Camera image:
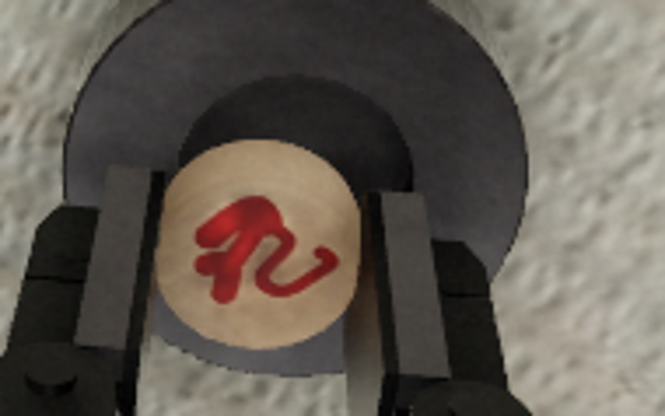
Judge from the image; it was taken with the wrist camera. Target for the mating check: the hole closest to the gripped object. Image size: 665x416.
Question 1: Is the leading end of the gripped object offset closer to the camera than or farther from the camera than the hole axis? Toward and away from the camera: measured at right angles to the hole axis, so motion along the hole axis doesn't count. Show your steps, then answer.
Leading end at (259, 217), hole at (294, 182)
Gap along the axis ≈ 3.4 mm
Pushed straight in, it lands at (259, 204)
Its miss has a component of 21.6 px farther from the camera
Scale that way ≈ 7.24 px/mm
Offset = 21.6 / 7.24 = 3.0 mm
Final answer: farther

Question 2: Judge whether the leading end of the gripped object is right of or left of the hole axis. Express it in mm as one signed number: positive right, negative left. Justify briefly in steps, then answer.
Leading end at (259, 217), hole at (294, 182)
Gap along the axis ≈ 3.4 mm
Pushed straight in, it lands at (259, 204)
Its miss has a component of 35.1 px left
Scale that way ≈ 8.21 px/mm
Offset = 35.1 / 8.21 = 4.3 mm
Final answer: -4.3

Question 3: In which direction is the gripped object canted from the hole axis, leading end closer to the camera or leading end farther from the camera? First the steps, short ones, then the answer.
Leading end at (259, 217)
10 mm back along its center line: (257, 268)
If it were straight, that would be at (257, 260)
The difference has a component of 8.0 px farther from the camera
At about 7.52 px/mm, that's 8.0 / 7.52 = 1.1 mm
Its tail end leans asin(1.1 / 10) = 6° that way, so its leading end points closer to the camera
Final answer: closer
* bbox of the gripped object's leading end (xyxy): [159, 134, 358, 297]
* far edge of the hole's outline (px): (293, 285)
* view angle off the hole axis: 28°
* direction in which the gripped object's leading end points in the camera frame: [0.01, -0.47, 0.88]
